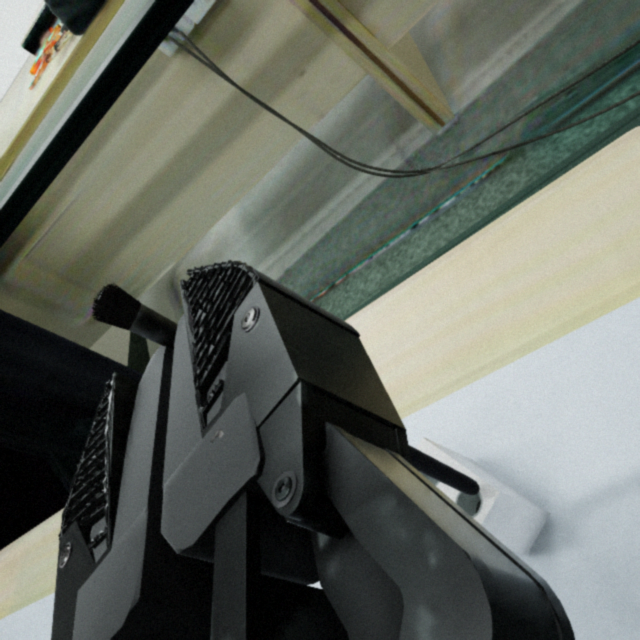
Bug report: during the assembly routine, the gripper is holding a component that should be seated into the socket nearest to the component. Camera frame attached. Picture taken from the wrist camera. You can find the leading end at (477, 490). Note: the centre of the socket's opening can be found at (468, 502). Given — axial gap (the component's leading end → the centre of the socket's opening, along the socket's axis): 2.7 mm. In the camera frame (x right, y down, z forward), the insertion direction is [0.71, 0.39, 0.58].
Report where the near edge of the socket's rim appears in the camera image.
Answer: (479, 507)
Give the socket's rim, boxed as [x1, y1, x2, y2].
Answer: [457, 488, 480, 516]
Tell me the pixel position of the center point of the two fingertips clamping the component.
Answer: (184, 340)
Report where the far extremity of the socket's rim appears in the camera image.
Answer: (457, 498)
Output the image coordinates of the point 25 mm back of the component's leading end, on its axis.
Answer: (429, 466)
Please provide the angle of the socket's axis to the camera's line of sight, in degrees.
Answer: 36
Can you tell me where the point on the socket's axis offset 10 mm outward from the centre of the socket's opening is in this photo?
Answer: (453, 496)
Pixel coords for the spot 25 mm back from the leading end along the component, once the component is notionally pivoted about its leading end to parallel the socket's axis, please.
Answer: (436, 473)
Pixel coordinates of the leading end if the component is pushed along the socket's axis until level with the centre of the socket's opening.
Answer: (481, 492)
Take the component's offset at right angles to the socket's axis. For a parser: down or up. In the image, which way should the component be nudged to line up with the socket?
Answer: down
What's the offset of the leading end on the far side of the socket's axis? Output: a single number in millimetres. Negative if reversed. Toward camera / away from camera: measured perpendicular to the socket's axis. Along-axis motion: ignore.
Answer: -3.6
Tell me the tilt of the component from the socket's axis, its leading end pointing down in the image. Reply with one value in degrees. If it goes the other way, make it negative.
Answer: 3
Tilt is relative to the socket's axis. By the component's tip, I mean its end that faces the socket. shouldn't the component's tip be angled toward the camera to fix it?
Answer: no
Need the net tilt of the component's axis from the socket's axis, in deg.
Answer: 10
